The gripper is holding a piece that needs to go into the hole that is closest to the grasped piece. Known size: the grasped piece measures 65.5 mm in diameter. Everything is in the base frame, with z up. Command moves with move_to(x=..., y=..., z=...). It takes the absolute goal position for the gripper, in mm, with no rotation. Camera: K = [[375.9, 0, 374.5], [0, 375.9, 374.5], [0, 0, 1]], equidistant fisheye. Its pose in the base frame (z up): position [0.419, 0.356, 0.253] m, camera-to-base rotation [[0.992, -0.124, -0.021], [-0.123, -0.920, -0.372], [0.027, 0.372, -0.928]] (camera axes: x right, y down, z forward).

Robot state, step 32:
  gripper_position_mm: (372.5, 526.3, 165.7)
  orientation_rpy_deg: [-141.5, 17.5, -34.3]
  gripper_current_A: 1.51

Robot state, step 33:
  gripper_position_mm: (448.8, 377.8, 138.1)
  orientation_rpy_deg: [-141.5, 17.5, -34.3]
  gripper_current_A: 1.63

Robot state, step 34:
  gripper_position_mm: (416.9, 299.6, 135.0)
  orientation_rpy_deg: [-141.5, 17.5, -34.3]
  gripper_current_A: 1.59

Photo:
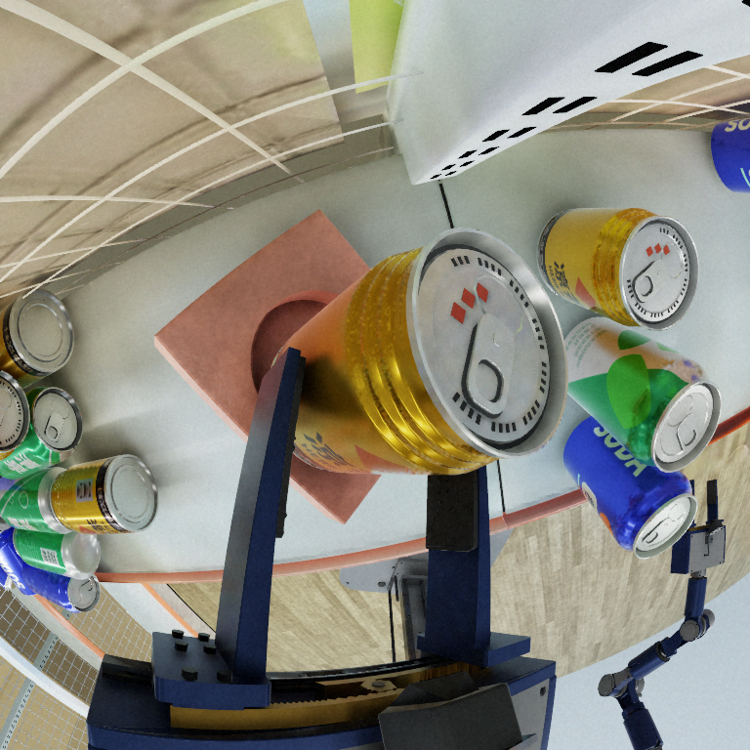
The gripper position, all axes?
(416.9, 299.6, 135.0)
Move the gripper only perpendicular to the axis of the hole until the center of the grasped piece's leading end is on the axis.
move_to(x=415.1, y=313.8, z=129.3)
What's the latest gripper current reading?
1.59 A
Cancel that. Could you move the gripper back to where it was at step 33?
move_to(x=448.8, y=377.8, z=138.1)
